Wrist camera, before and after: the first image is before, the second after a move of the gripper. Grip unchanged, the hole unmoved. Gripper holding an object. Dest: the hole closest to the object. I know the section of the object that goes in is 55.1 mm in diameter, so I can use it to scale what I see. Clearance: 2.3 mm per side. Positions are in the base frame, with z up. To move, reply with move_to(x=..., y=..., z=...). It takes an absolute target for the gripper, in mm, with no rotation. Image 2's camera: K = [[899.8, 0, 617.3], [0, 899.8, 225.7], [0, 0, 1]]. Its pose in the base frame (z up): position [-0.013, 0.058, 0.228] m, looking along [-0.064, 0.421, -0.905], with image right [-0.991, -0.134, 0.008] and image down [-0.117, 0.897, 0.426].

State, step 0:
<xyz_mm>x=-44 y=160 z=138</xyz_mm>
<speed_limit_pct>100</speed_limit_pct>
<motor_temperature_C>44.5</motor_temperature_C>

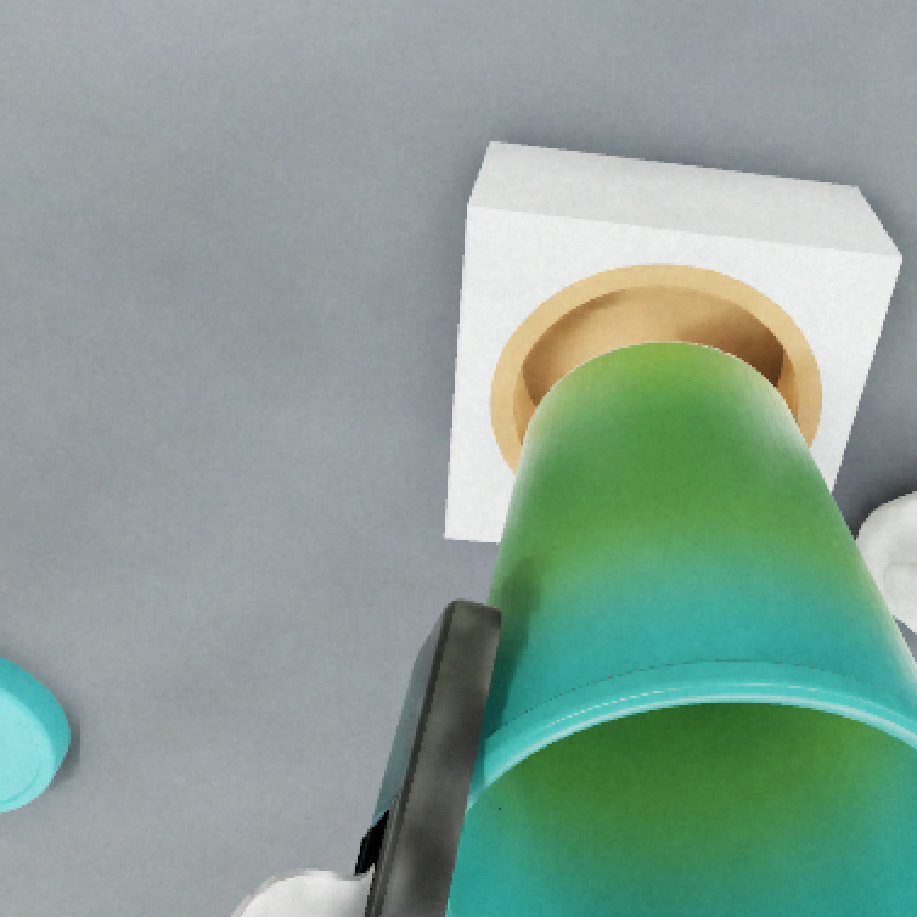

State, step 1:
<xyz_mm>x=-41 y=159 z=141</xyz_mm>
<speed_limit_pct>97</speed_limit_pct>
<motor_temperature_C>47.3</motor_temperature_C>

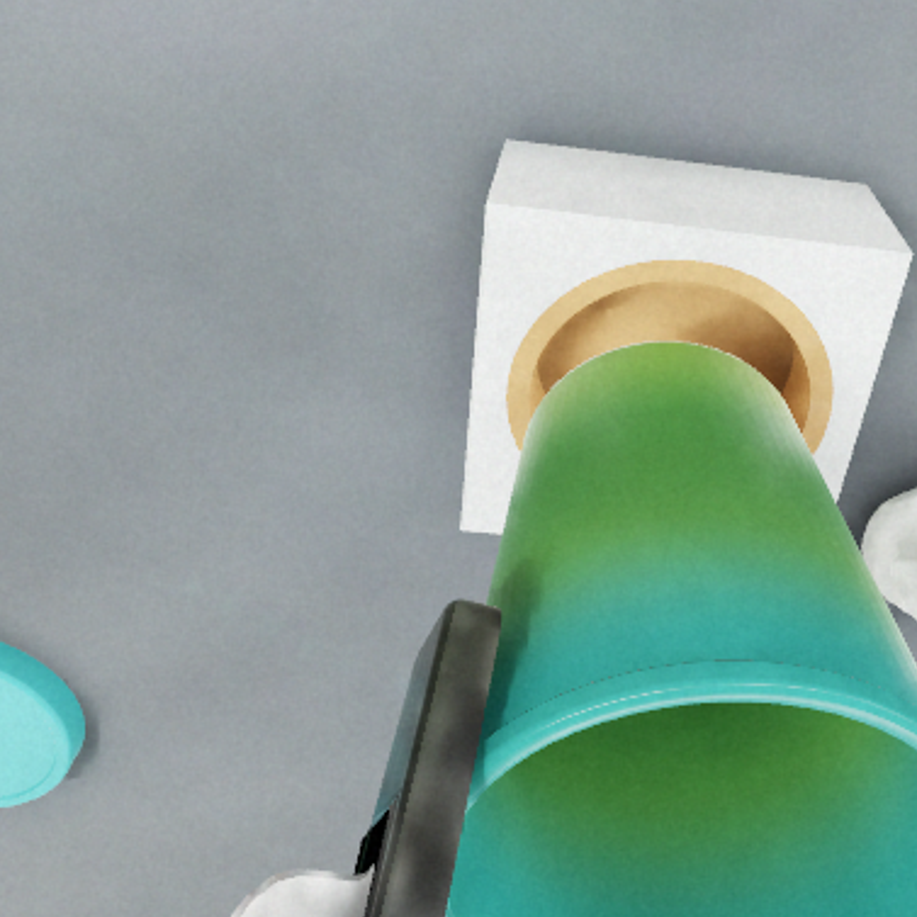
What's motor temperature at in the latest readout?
47.3 C

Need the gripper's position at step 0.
x=-44 y=160 z=138

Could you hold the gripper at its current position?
move_to(x=-41, y=159, z=141)
